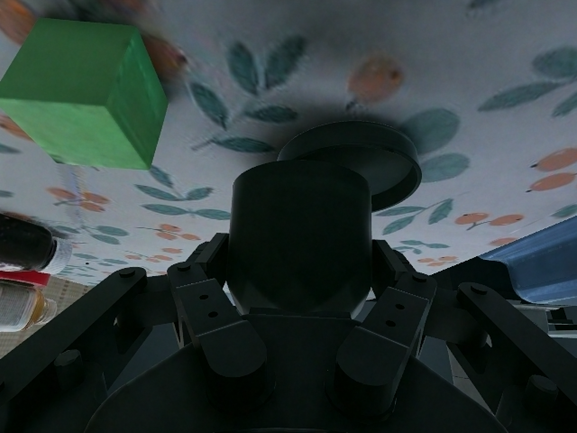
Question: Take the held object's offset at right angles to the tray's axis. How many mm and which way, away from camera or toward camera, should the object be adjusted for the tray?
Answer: 7.4 mm away from the camera.
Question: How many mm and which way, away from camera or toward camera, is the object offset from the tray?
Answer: 7.4 mm toward the camera.
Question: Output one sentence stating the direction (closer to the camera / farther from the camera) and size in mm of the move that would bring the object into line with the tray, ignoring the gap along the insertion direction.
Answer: Move it 7.4 mm farther from the camera.
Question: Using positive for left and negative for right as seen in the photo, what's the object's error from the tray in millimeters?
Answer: +25.2 mm
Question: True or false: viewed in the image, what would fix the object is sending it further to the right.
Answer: True
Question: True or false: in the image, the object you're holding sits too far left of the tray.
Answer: True
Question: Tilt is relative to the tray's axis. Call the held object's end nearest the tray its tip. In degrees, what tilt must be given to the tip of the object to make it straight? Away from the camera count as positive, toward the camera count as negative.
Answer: +2°
